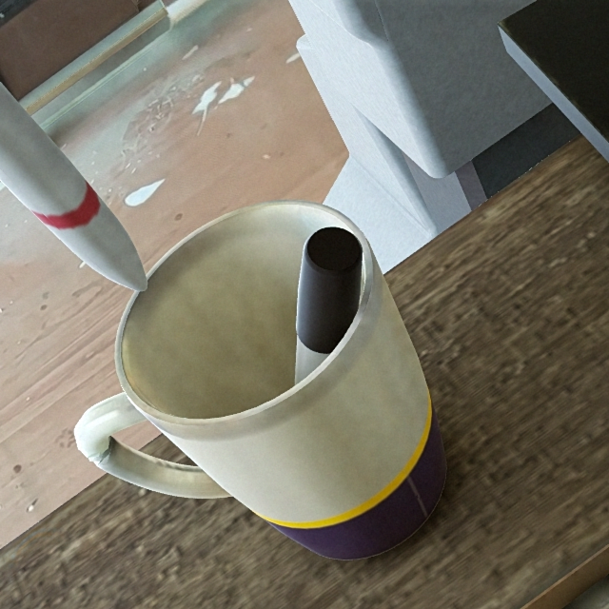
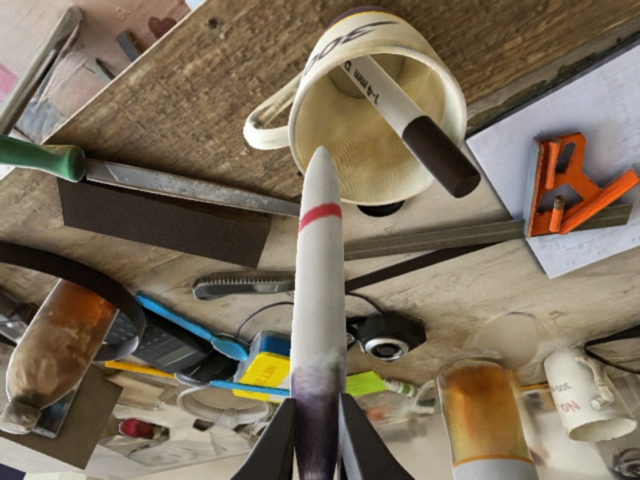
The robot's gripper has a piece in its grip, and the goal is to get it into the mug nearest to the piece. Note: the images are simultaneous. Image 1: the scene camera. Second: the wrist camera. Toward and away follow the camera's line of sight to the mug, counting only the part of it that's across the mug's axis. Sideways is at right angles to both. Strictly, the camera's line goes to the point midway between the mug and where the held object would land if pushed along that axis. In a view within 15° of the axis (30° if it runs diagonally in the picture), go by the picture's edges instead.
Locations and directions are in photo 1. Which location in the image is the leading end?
[144, 289]

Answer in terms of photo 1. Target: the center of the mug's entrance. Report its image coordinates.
[239, 306]

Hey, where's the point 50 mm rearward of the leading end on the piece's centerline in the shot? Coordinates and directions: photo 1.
[53, 189]

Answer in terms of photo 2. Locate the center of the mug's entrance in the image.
[375, 137]

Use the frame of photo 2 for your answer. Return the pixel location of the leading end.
[322, 146]

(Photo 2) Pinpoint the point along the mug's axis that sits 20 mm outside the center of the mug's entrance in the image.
[379, 161]

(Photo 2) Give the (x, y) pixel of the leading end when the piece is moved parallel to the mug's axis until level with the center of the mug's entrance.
[322, 132]

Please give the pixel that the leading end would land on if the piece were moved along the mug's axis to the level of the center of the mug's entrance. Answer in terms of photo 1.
[164, 315]

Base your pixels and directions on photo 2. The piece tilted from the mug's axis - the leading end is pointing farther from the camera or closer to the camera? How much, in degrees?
closer, 6 degrees

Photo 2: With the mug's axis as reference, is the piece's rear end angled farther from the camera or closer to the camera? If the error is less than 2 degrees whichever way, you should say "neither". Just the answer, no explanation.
farther

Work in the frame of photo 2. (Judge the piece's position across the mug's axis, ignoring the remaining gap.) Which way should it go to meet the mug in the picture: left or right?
Right

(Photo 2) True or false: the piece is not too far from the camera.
True

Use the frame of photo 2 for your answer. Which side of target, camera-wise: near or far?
Near.

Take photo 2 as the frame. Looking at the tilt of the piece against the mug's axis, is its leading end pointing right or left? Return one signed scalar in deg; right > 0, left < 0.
1

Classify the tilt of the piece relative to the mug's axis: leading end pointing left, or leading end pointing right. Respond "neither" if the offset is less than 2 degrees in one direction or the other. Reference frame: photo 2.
neither

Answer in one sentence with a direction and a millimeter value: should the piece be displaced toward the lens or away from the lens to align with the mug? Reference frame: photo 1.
It should be displaced 16.7 mm toward the lens.

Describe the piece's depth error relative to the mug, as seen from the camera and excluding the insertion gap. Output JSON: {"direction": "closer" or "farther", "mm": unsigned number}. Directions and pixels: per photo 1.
{"direction": "farther", "mm": 16.7}
